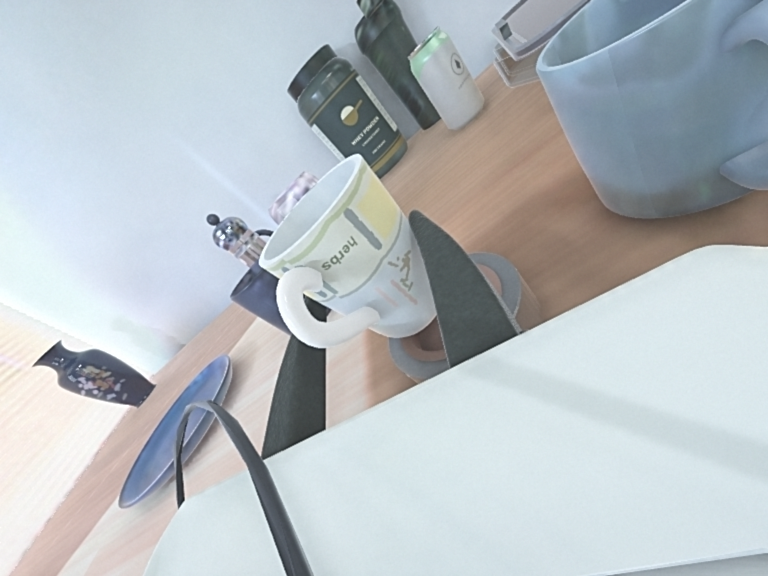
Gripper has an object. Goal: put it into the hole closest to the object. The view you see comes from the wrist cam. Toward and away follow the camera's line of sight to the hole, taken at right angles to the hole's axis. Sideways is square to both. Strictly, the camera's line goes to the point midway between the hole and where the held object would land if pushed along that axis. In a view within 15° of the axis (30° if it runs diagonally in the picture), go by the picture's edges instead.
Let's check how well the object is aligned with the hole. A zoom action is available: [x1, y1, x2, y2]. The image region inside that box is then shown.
[240, 190, 530, 480]
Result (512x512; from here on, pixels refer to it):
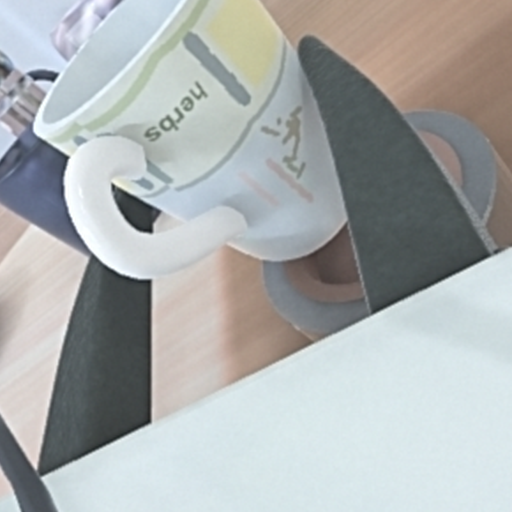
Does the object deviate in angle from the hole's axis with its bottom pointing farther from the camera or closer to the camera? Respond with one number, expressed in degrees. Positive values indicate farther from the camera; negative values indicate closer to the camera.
4
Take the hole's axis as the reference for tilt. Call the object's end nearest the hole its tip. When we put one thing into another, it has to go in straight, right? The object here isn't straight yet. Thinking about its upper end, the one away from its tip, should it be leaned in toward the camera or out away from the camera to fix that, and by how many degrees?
Out away from the camera, 4 degrees.
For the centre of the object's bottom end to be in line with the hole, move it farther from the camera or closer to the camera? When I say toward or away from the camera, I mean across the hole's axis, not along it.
closer
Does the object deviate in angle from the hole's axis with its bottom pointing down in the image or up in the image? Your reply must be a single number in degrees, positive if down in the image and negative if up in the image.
-1
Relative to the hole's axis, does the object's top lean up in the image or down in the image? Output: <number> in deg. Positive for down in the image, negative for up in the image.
1
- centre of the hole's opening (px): x=362, y=209
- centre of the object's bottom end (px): x=305, y=204
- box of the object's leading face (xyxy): [256, 152, 362, 261]
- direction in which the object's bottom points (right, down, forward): [0.64, 0.57, 0.51]
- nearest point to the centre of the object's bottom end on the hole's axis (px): x=354, y=201
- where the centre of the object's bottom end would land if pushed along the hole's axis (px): x=313, y=211
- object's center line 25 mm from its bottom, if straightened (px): x=261, y=161
